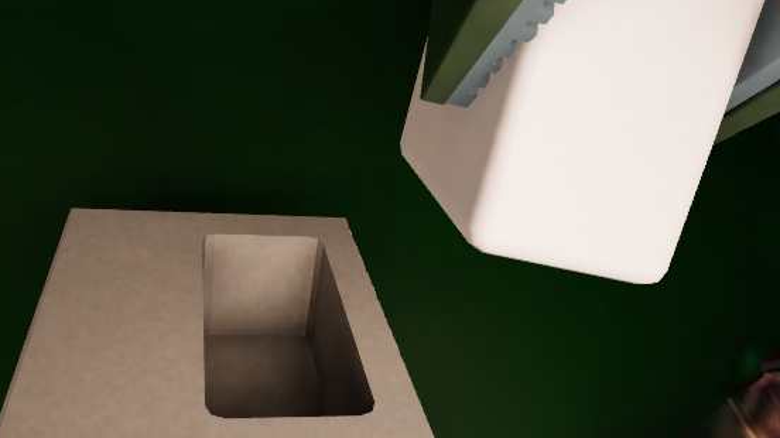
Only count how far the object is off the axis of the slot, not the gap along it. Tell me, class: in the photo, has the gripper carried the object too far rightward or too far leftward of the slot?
It has carried it too far rightward.
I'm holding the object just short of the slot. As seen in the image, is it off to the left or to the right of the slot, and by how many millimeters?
To the right, 36.1 mm
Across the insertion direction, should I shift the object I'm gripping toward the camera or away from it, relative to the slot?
I should shift it away from the camera.
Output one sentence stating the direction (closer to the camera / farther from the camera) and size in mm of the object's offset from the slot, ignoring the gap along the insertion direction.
The object is 10.0 mm closer to the camera.
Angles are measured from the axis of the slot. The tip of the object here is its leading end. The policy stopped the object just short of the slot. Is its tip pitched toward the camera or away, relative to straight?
Its tip is pitched toward the camera.
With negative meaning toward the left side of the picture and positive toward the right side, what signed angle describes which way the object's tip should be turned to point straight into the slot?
+5°
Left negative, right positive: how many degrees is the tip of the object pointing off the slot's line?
-5°
